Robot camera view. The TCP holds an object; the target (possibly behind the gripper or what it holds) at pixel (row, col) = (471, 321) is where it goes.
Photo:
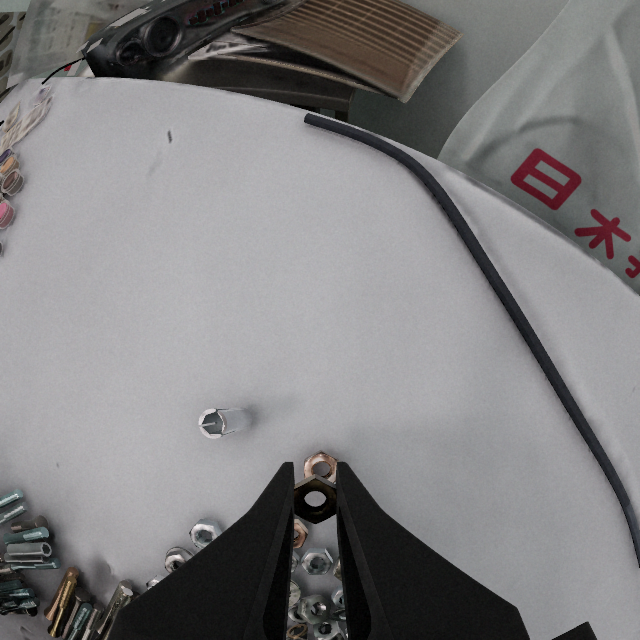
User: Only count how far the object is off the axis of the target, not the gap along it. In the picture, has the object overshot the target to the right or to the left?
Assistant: It has overshot to the left.
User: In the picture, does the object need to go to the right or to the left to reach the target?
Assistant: It needs to go to the right.
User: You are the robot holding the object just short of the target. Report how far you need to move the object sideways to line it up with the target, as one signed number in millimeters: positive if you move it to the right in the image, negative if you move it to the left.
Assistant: +3.1 mm
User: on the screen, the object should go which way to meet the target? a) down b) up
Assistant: b
